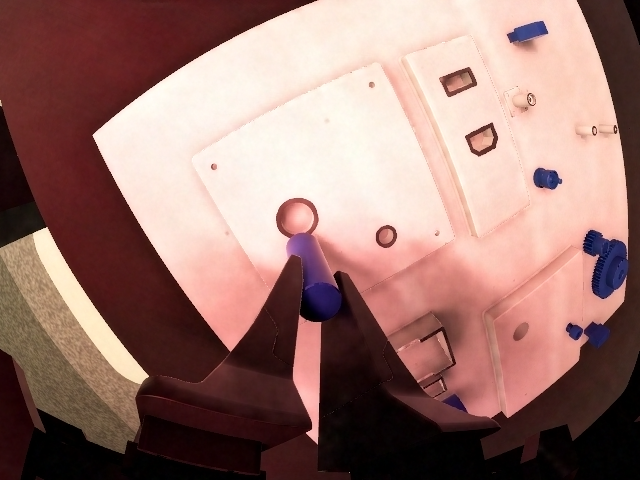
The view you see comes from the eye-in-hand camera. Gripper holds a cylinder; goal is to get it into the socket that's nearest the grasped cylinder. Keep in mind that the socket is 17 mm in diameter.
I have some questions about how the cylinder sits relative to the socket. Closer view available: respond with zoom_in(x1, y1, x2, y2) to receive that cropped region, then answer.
zoom_in(220, 180, 380, 340)
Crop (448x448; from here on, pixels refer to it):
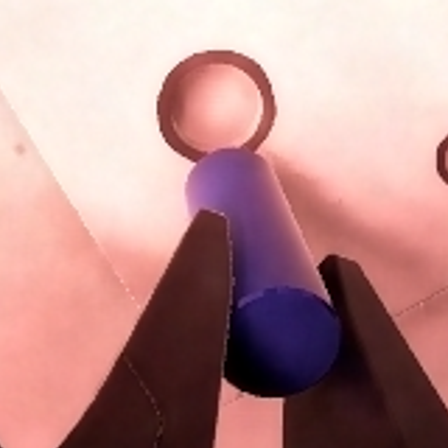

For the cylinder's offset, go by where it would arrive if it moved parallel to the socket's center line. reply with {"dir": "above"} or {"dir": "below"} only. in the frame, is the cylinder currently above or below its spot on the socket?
{"dir": "below"}

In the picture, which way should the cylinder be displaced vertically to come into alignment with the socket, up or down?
Up

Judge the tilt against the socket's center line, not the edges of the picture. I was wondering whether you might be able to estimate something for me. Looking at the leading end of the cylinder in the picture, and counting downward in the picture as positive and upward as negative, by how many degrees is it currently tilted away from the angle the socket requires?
-5°

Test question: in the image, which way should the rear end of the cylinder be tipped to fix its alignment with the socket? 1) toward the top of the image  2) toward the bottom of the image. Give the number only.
1

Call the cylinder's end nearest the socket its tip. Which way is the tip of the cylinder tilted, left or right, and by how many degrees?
Left, 2 degrees

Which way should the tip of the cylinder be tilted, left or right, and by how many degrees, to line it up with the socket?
Right, 2 degrees

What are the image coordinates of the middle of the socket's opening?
(216, 109)

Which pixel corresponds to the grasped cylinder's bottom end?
(231, 189)

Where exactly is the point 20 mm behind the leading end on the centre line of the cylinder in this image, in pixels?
(246, 239)

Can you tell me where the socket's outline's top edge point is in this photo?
(215, 63)

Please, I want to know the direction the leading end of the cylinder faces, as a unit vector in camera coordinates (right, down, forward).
[-0.17, -0.35, 0.92]

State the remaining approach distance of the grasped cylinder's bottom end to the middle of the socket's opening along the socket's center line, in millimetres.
Hard to tell from nearly end-on: probably 3 to 20 mm. A side view would help.

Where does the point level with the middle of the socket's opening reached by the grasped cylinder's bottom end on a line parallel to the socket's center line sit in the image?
(226, 168)
